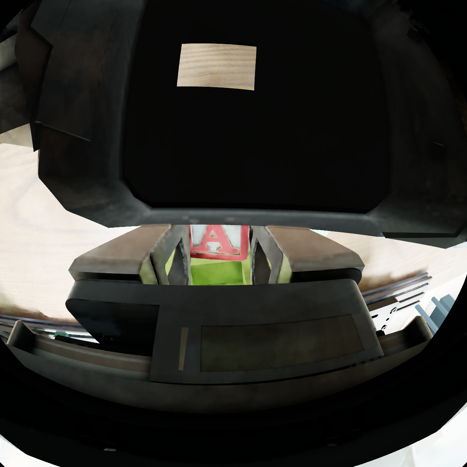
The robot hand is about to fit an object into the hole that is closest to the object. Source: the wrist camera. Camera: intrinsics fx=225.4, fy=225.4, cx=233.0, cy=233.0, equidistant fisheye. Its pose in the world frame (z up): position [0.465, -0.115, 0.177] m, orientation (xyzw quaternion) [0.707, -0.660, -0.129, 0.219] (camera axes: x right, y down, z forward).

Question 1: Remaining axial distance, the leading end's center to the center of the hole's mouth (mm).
23.9 mm

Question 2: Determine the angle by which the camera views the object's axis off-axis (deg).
58 degrees

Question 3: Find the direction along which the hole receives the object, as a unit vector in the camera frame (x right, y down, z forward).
[0.08, 0.87, 0.49]

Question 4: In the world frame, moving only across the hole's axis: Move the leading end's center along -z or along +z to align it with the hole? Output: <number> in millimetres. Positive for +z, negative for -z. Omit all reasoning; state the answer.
1.6

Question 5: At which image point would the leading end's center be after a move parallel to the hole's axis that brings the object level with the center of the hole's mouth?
[225, 277]

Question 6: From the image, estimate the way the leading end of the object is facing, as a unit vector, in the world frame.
[-1.00, -0.08, -0.01]

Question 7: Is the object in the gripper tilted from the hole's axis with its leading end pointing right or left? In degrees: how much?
left, 5 degrees

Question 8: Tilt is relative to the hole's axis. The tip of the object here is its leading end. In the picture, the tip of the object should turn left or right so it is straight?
right

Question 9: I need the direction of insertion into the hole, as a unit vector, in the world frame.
[-0.98, -0.17, 0.00]

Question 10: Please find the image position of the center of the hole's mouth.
[215, 280]

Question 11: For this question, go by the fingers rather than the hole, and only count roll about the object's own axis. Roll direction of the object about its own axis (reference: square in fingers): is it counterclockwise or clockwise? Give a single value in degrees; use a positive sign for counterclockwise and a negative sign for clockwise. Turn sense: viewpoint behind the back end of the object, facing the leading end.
-8

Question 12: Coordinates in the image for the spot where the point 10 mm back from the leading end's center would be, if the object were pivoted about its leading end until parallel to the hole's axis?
[218, 227]

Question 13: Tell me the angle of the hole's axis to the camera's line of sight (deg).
49 degrees

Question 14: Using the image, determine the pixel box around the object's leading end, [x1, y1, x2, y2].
[187, 229, 248, 262]

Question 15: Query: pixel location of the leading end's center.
[220, 243]

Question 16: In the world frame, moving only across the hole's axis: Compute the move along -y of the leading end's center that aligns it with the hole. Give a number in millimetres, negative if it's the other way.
-5.5

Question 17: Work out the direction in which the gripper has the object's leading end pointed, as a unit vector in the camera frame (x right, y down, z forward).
[-0.01, 0.87, 0.49]

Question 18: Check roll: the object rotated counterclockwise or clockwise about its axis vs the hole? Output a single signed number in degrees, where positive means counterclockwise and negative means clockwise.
-10

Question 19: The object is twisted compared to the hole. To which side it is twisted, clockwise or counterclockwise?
Clockwise

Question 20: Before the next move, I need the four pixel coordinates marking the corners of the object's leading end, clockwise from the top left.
[200, 229], [248, 231], [246, 262], [187, 258]
